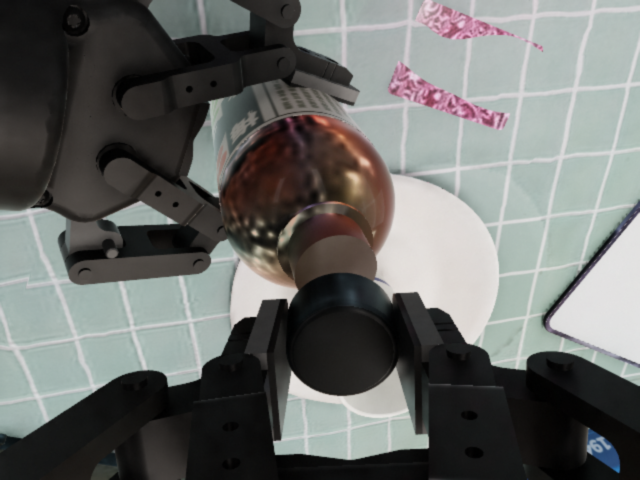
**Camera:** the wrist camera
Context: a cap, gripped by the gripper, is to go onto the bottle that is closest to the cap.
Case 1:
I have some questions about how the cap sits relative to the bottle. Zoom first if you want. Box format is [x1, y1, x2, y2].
[260, 210, 440, 390]
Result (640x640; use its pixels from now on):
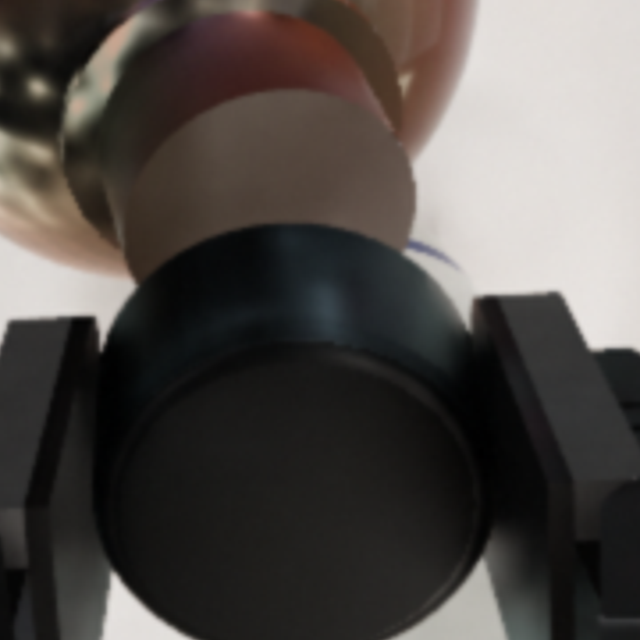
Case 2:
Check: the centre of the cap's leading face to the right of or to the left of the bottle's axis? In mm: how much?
3.8 mm left
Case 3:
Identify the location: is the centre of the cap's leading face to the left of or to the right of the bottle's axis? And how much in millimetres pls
3.8 mm left
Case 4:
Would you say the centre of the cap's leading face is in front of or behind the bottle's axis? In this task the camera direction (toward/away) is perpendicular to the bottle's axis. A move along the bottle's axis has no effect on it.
Behind
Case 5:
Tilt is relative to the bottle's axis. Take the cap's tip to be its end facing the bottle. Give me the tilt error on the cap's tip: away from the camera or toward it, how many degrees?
Away from the camera, 7.6°
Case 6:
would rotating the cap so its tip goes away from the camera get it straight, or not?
no
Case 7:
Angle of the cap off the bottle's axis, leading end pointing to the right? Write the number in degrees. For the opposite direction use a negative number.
8.9
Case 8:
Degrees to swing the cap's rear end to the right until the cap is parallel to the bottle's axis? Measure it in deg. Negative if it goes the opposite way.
8.9
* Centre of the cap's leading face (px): (286, 386)
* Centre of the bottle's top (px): (271, 221)
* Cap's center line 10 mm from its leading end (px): (292, 460)
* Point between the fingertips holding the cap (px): (292, 451)
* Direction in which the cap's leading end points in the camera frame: [-0.01, -0.43, 0.90]
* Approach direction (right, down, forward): [-0.20, -0.49, 0.85]
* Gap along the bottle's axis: 10.1 mm
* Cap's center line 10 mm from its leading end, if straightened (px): (317, 466)
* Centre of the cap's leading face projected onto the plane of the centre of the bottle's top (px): (259, 313)
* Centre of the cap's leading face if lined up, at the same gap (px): (300, 291)
